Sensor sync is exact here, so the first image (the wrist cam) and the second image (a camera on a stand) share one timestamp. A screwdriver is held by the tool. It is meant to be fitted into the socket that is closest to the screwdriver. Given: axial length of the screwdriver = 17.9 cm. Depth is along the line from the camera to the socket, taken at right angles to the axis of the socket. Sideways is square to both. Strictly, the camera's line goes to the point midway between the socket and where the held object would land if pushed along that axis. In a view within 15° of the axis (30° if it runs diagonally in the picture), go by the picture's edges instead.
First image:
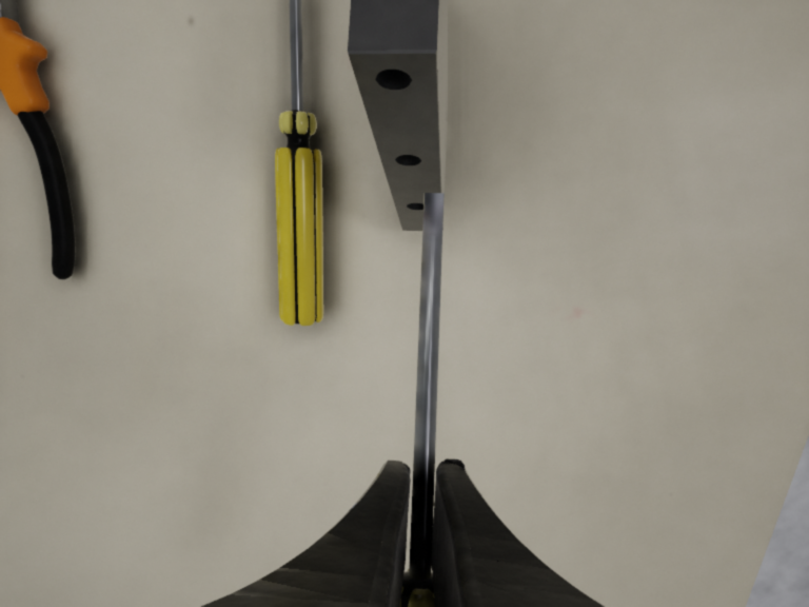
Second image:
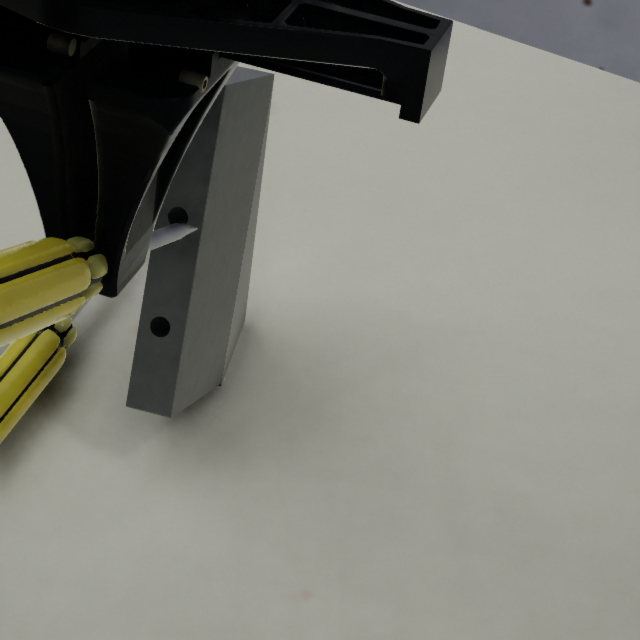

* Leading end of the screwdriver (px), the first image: [434, 193]
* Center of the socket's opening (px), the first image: [408, 160]
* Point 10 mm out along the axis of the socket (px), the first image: [406, 197]
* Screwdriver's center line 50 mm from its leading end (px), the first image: [426, 394]
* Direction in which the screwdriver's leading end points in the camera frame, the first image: [0.04, -0.99, 0.16]
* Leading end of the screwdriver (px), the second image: [189, 226]
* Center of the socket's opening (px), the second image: [178, 217]
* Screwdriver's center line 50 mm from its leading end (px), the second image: [133, 247]
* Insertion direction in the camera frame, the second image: [0.26, -0.18, 0.95]
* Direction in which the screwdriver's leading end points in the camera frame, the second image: [0.25, -0.16, 0.95]
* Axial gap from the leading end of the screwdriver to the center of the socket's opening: 9 mm
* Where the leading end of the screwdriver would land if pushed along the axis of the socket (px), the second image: [198, 222]
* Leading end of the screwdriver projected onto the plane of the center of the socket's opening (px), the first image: [435, 160]

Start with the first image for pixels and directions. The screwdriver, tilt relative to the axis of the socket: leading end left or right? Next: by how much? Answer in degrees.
0°

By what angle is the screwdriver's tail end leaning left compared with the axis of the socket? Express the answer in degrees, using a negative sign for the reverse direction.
0

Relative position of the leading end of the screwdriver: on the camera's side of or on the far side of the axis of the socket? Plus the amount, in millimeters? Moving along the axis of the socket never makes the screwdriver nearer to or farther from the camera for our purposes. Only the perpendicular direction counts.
0 mm

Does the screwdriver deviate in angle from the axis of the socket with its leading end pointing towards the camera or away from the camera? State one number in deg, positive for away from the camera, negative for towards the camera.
1
